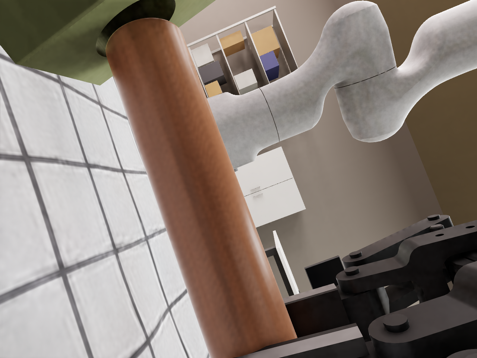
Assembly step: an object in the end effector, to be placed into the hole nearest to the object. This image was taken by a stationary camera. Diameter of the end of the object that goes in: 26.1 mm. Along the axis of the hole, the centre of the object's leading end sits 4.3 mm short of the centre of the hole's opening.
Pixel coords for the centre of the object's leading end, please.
(145, 44)
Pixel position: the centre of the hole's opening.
(137, 28)
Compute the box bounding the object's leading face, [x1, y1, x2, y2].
[104, 15, 182, 68]
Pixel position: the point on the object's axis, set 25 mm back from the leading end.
(169, 112)
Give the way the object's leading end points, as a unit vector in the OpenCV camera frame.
[-0.35, -0.93, 0.10]
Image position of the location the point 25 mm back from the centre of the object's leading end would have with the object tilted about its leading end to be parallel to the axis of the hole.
(189, 108)
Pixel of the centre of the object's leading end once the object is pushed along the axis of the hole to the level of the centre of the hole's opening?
(137, 33)
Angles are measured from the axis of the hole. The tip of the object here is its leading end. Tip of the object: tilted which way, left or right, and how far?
14° to the right
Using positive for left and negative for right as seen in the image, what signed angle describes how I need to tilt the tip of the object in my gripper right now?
14°
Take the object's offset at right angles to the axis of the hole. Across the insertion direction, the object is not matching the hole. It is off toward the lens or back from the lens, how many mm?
Back from the lens, 3.1 mm.
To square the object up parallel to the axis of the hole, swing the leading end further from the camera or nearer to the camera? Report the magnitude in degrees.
18° nearer
